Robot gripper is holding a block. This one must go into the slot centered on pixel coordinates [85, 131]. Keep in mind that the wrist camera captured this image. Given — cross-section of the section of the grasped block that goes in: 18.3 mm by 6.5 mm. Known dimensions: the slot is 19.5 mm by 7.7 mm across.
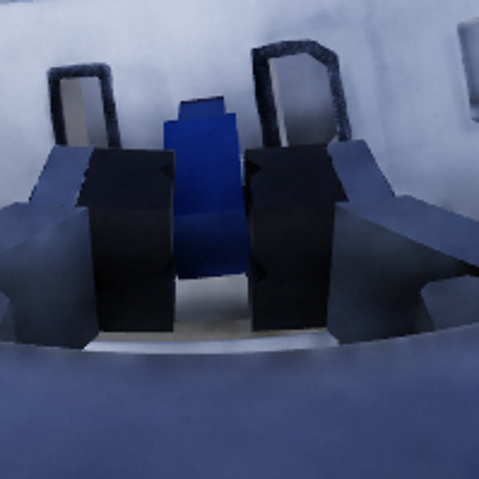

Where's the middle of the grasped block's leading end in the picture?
(210, 152)
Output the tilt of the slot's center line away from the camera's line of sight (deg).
23°
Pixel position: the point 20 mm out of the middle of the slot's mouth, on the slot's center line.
(37, 152)
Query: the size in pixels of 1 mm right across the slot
5.5
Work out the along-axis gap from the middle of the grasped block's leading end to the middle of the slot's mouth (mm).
10.8 mm
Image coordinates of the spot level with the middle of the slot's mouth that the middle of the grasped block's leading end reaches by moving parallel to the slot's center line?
(222, 139)
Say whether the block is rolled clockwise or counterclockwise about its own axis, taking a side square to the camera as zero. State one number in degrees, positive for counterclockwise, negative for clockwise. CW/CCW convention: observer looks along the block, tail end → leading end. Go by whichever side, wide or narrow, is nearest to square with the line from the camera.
7
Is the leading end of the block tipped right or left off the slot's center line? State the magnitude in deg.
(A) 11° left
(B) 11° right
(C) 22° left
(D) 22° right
A
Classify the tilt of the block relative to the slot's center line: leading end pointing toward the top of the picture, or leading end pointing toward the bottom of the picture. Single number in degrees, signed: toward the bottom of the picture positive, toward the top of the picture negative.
-14
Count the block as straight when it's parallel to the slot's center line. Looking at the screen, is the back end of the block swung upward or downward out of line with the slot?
downward
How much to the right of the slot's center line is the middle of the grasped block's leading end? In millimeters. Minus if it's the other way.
23.5
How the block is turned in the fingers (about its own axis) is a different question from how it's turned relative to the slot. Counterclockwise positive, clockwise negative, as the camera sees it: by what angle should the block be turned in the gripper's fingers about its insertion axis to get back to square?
-7°
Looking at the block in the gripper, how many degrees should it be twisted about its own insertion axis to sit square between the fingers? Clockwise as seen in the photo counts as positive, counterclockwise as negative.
7°
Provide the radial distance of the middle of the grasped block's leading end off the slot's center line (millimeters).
23.5 mm
